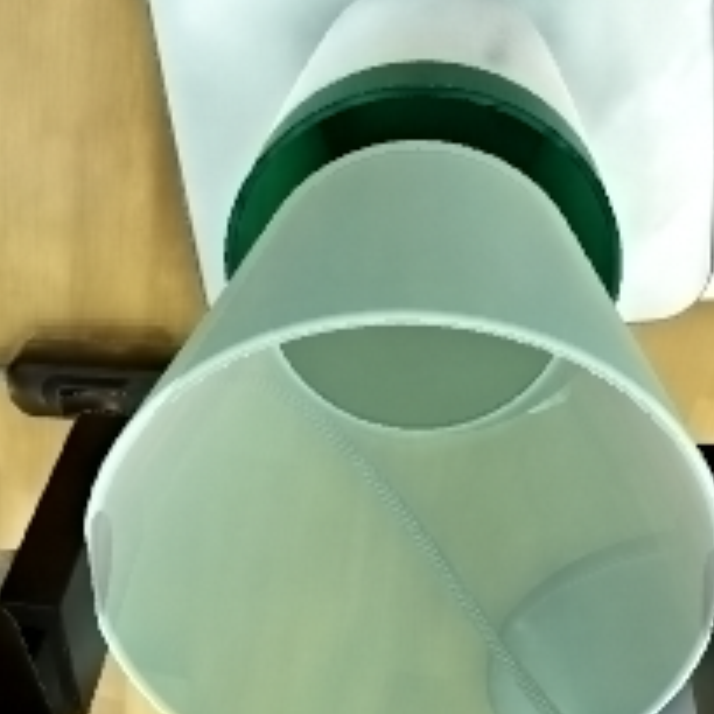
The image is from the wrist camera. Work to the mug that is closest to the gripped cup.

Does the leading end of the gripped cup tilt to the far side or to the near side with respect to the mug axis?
Far side

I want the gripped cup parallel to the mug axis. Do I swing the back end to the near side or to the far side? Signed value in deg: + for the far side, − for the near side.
4

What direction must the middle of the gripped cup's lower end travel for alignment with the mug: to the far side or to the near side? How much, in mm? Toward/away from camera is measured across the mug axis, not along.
Far side, 1 mm

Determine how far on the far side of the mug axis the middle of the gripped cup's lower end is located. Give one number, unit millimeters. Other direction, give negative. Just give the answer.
-1

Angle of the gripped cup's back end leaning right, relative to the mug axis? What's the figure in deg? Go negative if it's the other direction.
1
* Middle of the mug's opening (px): (422, 276)
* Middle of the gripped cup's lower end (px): (418, 293)
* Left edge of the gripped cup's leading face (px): (256, 282)
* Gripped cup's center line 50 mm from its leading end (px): (411, 450)
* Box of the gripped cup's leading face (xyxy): [257, 138, 581, 431]
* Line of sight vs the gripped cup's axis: 26 deg
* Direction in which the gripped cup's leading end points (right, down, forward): [0.13, -0.36, 0.92]
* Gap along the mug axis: 8 mm
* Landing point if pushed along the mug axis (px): (420, 271)
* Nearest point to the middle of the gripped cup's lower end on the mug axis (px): (420, 298)
